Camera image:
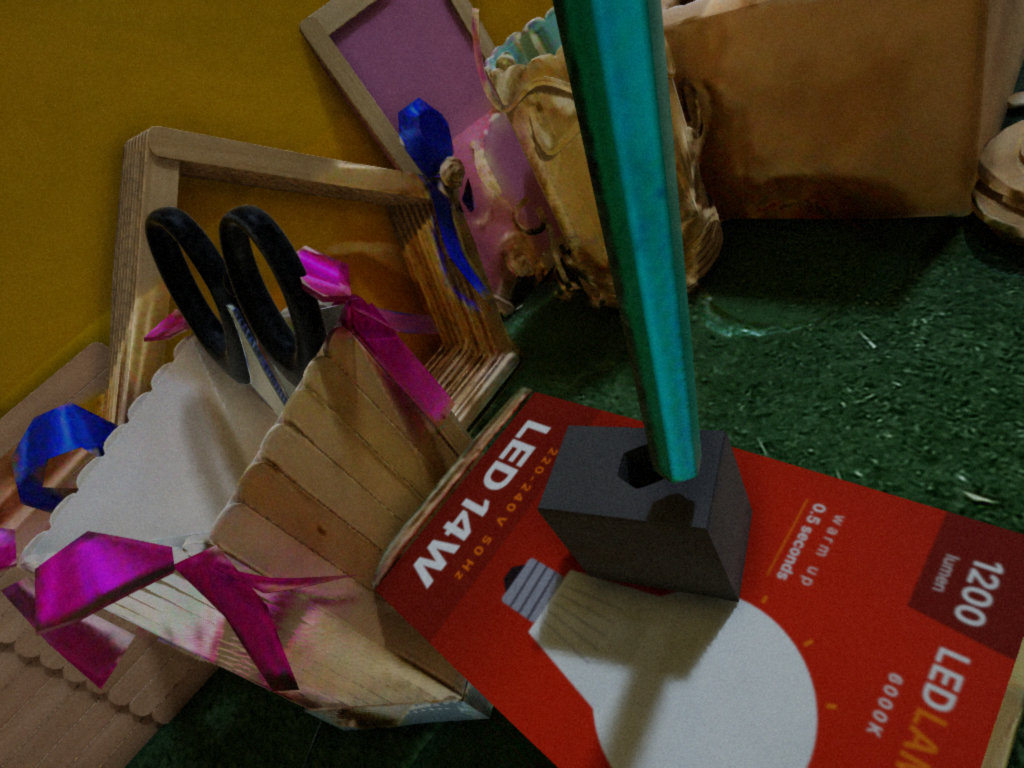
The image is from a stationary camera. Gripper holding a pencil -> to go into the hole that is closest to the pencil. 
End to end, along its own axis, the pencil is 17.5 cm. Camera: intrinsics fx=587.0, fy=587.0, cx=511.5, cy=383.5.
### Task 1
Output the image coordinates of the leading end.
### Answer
(677, 463)
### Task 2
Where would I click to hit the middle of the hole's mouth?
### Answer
(642, 465)
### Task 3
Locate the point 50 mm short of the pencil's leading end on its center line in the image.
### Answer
(636, 193)
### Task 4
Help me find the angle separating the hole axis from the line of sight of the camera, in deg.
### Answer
38 deg
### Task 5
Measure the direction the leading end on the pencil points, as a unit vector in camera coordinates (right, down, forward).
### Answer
[0.29, 0.61, 0.74]
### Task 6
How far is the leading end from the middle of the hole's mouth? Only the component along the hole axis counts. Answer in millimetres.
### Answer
7.3 mm
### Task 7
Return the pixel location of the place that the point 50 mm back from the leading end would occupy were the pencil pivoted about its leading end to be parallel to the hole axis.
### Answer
(557, 191)
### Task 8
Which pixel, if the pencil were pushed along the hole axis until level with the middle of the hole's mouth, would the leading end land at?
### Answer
(688, 488)
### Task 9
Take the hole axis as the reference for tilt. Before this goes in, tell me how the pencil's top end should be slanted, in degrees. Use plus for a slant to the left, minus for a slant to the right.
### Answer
+7°
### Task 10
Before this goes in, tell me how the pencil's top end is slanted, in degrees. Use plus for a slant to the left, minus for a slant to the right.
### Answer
-7°
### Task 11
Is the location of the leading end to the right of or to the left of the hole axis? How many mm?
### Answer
right, 5.2 mm
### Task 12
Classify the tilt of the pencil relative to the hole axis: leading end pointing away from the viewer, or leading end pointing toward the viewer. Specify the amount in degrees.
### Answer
away, 7 deg
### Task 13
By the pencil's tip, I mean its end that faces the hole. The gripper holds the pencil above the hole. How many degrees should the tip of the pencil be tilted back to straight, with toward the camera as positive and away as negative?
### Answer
+7°
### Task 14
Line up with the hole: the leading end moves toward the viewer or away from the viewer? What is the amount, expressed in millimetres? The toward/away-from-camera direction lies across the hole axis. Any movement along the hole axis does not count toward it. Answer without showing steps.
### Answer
away, 8.0 mm
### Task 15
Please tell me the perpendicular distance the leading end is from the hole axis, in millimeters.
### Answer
9.6 mm
